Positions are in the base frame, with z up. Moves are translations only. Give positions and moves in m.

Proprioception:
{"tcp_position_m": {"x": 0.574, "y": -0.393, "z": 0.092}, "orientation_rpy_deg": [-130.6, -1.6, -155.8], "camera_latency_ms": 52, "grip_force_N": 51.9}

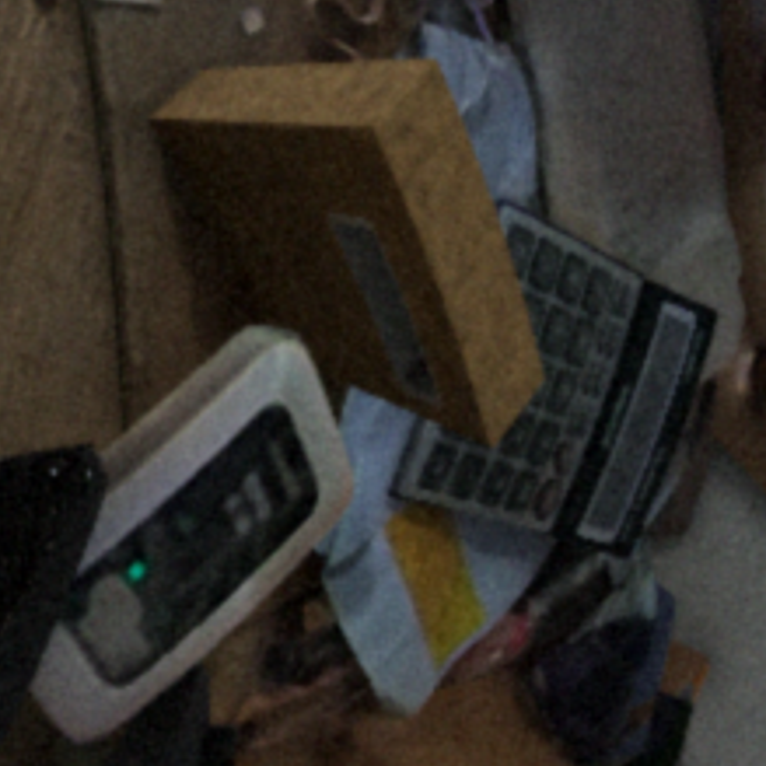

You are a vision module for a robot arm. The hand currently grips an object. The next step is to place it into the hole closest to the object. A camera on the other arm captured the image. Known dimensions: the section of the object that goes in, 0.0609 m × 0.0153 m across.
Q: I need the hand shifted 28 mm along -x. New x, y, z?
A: {"x": 0.546, "y": -0.393, "z": 0.092}
